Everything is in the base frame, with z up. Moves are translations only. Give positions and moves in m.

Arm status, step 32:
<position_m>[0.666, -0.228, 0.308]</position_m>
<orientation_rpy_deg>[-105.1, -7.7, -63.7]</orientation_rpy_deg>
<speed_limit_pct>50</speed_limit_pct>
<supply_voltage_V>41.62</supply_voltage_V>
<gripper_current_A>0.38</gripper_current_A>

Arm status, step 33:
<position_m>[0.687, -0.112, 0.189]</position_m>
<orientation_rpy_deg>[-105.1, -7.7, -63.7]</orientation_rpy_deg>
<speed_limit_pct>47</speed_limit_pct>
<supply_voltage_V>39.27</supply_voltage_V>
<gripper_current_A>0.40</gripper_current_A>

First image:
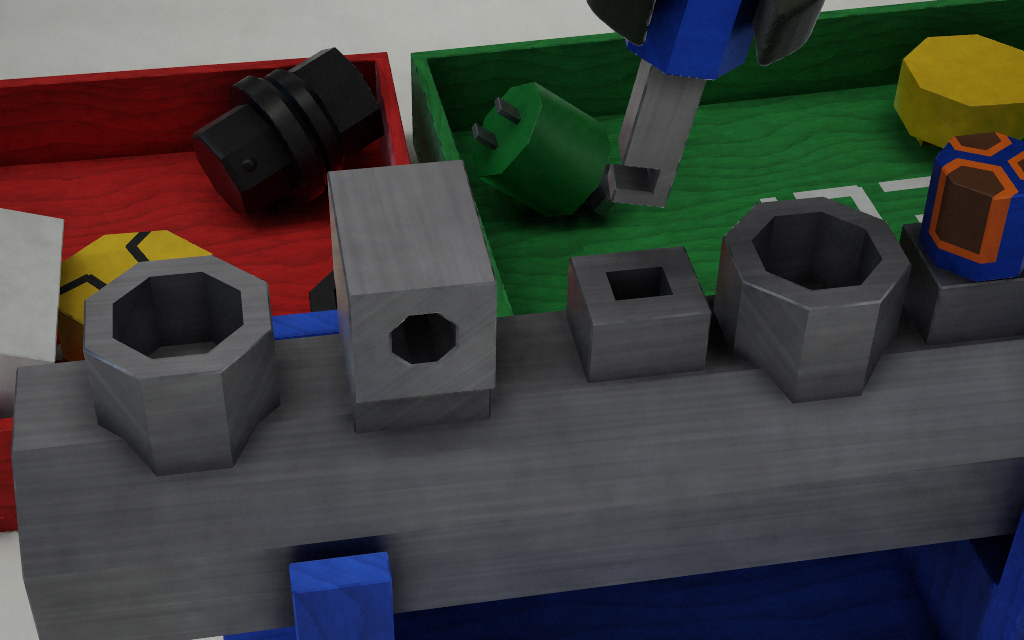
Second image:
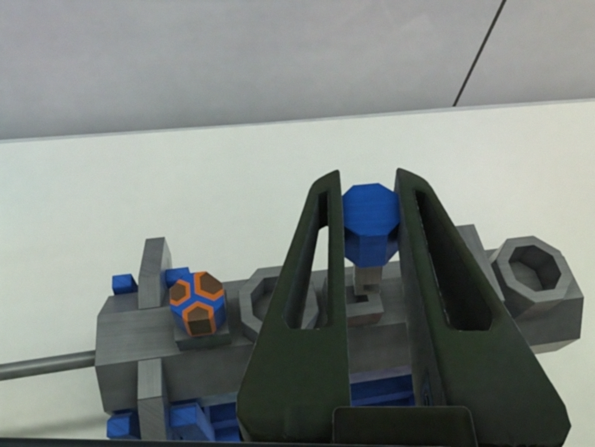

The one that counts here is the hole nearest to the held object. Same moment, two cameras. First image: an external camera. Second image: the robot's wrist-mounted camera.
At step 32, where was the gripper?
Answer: [0.666, -0.228, 0.308]

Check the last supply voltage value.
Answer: 39.27 V

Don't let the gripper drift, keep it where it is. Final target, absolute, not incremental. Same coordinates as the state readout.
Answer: [0.687, -0.112, 0.189]
